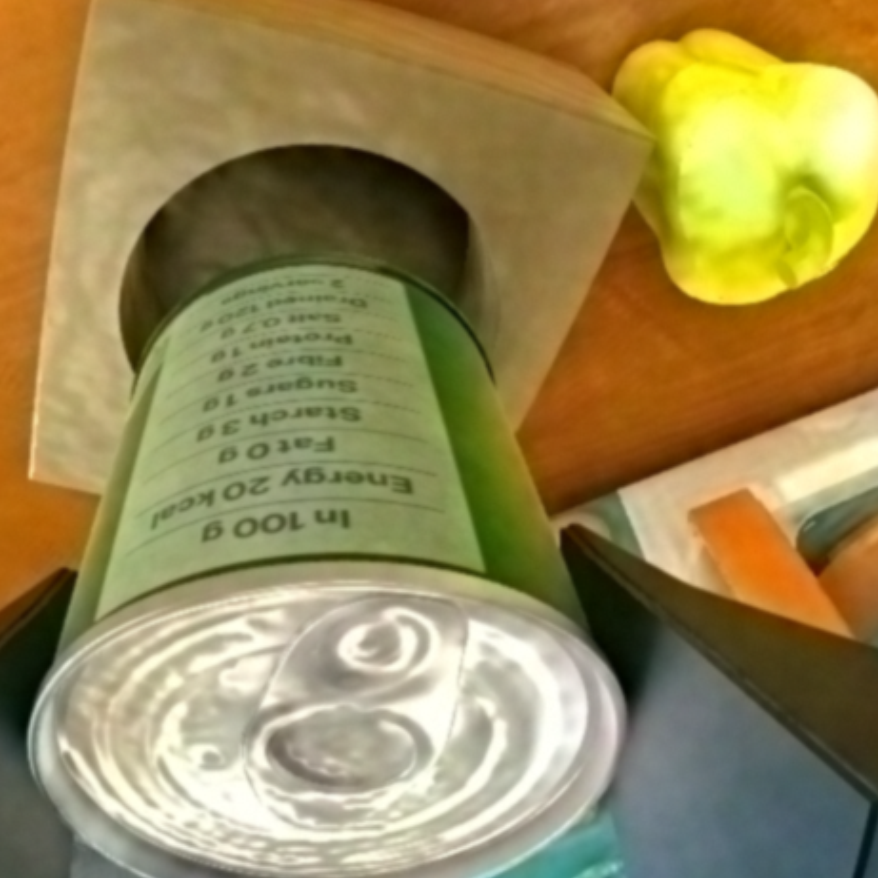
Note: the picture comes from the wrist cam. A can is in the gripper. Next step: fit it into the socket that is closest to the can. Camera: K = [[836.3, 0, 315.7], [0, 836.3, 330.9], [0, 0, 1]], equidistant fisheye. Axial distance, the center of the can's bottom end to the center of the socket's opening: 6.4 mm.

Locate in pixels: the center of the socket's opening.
(310, 327)
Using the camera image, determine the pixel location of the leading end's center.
(314, 422)
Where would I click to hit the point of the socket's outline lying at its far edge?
(317, 470)
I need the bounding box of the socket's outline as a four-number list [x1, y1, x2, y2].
[120, 144, 500, 470]
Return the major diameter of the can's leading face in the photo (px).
363
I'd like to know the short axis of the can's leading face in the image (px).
308
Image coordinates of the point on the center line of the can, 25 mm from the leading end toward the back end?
(317, 504)
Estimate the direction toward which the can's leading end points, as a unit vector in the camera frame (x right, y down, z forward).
[-0.02, -0.44, 0.90]
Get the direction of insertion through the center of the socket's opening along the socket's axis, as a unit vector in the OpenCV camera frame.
[-0.03, -0.54, 0.84]
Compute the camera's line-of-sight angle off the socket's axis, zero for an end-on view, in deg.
32.5
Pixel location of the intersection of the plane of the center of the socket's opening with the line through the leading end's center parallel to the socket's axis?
(313, 401)
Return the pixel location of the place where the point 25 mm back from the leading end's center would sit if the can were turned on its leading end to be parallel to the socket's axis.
(318, 517)
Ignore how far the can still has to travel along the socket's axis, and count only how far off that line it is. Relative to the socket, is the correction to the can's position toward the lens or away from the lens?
Toward the lens
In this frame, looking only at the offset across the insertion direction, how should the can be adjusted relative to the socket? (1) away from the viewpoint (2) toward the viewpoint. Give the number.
2
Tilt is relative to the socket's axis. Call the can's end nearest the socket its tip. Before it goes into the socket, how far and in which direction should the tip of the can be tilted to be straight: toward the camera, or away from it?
6.6° toward the camera
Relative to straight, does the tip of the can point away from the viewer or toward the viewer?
away
